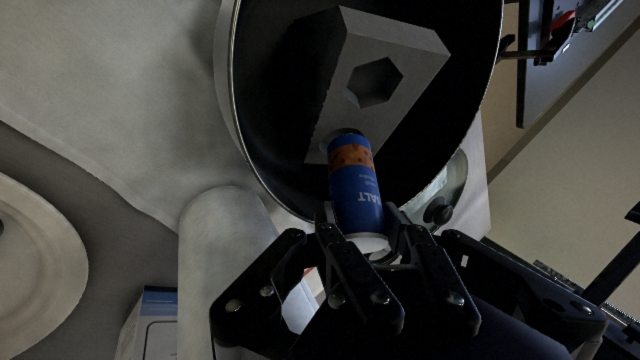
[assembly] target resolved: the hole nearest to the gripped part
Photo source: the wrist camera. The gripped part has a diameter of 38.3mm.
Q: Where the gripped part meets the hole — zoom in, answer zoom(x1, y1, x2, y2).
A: zoom(190, 70, 410, 290)
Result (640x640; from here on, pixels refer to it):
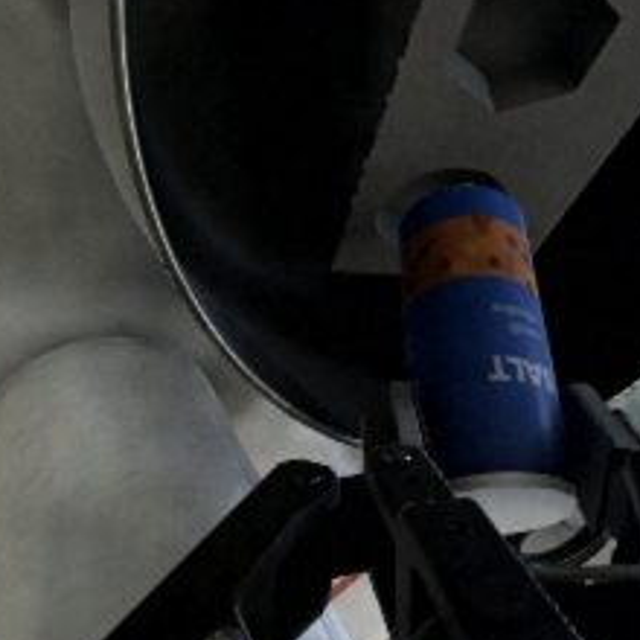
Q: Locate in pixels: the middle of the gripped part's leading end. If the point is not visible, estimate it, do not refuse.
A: (460, 228)
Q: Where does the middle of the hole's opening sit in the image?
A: (442, 215)
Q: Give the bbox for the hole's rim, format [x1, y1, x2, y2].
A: [376, 168, 508, 254]
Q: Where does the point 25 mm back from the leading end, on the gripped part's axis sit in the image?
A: (468, 293)
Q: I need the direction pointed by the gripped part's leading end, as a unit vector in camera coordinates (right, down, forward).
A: [-0.02, -0.83, 0.55]
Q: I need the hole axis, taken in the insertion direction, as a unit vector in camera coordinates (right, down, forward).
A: [-0.12, -0.86, 0.50]
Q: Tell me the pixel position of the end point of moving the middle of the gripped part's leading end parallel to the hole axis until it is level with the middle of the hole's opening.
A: (452, 195)
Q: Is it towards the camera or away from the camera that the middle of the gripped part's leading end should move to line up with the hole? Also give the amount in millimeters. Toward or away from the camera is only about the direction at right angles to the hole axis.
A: 9 mm away
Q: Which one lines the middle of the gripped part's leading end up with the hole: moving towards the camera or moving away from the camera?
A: away
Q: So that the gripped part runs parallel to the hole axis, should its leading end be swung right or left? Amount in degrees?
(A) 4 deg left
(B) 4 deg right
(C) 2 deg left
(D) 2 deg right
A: A
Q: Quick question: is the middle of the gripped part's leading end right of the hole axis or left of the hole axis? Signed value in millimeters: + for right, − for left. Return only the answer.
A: 5
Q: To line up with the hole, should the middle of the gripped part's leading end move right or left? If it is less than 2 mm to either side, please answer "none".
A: left
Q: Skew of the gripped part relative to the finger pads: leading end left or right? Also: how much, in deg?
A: 1 deg left
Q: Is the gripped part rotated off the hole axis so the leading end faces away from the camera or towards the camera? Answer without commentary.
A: away
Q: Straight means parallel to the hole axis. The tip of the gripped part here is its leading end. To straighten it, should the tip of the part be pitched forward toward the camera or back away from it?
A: The tip should be pitched forward toward the camera.
